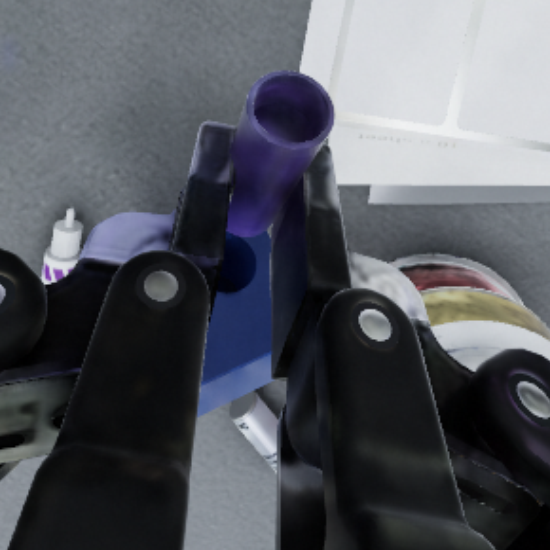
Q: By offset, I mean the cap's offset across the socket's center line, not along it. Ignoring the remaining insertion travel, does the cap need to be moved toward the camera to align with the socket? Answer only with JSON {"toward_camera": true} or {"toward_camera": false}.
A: {"toward_camera": false}

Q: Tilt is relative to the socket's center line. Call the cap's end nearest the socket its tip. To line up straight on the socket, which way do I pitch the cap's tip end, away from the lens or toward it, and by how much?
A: Toward the lens, 11°

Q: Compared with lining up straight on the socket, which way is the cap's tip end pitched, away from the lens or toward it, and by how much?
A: Away from the lens, 11°

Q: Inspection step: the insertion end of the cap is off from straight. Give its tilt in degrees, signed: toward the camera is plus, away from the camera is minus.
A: -11°
